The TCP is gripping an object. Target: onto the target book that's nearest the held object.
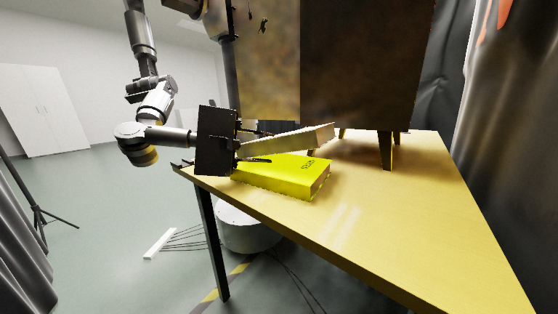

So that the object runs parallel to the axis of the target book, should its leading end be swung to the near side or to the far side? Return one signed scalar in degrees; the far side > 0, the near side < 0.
9

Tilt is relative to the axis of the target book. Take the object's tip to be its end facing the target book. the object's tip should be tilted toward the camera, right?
no

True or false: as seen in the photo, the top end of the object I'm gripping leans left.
True

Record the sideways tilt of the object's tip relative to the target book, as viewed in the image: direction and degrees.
Right, 11°

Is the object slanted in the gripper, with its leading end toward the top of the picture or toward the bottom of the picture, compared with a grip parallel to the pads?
down
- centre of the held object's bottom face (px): (288, 147)
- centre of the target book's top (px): (281, 163)
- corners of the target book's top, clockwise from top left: (227, 166), (264, 150), (332, 159), (310, 185)
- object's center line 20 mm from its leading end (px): (286, 140)
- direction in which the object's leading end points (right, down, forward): [0.22, 0.96, 0.16]
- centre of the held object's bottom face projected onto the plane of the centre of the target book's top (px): (288, 160)
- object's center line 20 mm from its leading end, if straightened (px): (287, 140)
